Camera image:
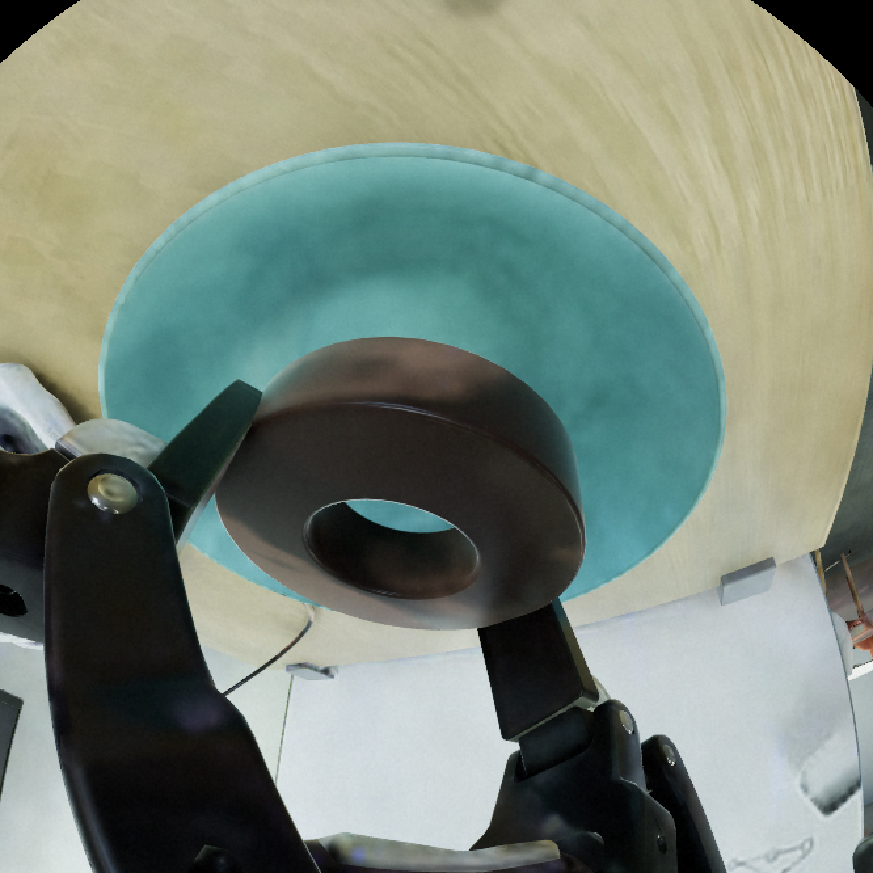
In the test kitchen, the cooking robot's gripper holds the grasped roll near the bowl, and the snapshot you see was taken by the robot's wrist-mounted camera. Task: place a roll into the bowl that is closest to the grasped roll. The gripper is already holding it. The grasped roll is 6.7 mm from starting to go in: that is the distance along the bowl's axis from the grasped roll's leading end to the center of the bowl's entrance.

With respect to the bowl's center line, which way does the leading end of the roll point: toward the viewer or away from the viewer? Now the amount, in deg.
Away, 1°
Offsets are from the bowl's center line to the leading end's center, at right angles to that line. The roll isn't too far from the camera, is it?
No, it isn't.
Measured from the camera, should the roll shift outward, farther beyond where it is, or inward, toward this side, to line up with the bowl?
Outward
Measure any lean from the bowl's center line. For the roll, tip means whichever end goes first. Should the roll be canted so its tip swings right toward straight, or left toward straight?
Left
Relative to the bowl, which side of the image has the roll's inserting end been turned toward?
Right
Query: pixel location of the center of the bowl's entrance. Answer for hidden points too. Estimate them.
x=397, y=506
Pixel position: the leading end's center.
x=406, y=485
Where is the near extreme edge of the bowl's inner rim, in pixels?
x=438, y=152
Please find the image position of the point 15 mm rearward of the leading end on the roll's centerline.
x=393, y=541
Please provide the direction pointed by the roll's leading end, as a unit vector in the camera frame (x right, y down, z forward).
[0.16, -0.77, 0.62]
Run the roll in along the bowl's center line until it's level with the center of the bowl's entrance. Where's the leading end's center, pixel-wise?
x=408, y=463
